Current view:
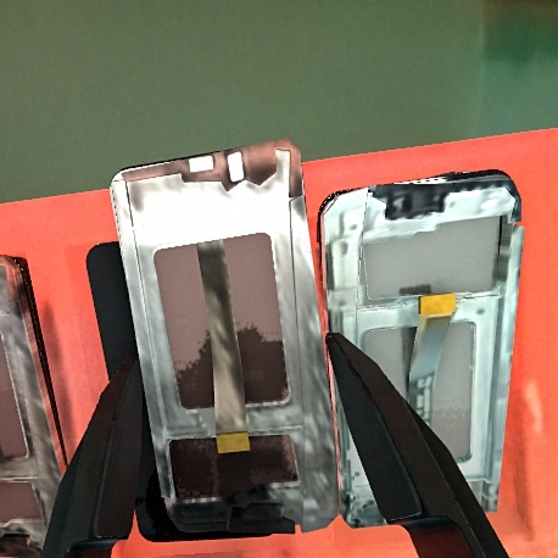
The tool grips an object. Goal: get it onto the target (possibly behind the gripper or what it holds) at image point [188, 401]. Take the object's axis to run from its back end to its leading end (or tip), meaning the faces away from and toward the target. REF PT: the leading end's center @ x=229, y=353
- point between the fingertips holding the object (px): x=227, y=344
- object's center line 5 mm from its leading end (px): x=230, y=359
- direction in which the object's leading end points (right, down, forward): [0.05, -0.13, 0.99]
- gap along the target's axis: 12.2 mm
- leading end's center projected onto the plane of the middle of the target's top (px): x=229, y=341
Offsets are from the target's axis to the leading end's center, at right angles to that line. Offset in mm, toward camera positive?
32.3 mm
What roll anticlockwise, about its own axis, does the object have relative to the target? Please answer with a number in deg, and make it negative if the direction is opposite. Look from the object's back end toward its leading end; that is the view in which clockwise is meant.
1
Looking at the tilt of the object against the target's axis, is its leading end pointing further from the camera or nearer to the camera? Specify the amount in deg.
2 deg further
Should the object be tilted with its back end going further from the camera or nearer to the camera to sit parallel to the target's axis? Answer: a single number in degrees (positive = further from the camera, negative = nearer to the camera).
2
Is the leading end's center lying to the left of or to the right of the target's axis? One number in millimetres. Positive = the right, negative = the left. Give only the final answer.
16.0
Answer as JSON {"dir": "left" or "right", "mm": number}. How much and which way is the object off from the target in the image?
{"dir": "right", "mm": 16.0}
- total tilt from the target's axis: 2 deg
